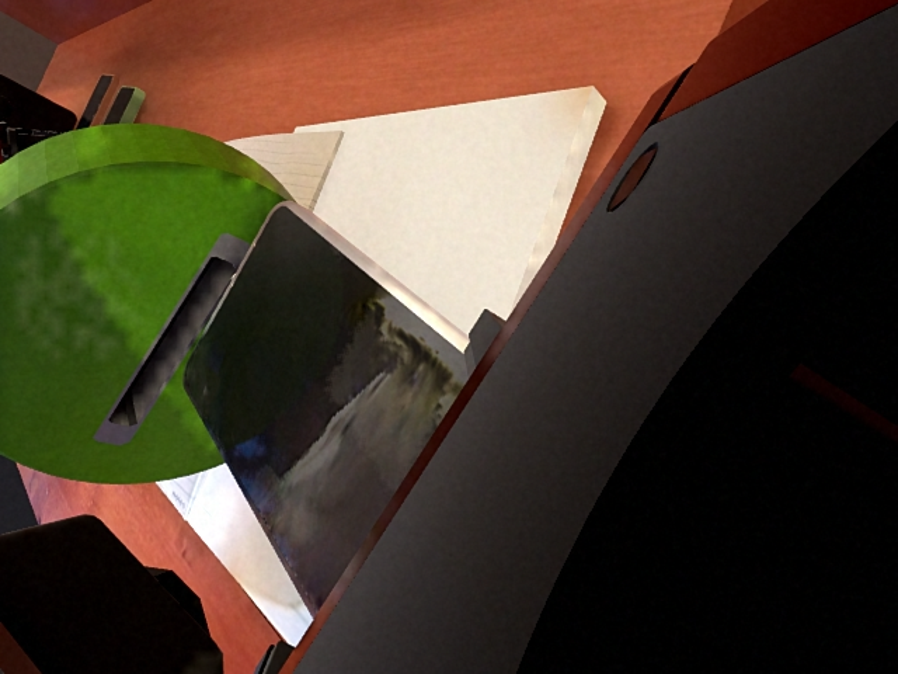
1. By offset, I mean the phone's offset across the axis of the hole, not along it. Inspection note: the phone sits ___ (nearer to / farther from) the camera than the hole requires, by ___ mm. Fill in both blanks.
Nearer to, 18.4 mm
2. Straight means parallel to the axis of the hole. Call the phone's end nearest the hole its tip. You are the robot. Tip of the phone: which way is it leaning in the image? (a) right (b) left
b
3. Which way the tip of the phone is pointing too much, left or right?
It points too much to the left.
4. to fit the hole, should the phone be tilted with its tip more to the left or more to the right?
right
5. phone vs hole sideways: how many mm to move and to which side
27.4 mm, left
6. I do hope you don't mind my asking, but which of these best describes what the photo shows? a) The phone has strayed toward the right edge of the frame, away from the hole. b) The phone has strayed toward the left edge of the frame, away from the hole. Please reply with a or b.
a
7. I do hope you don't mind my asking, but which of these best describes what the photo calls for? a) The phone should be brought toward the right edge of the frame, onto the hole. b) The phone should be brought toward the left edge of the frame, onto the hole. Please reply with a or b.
b
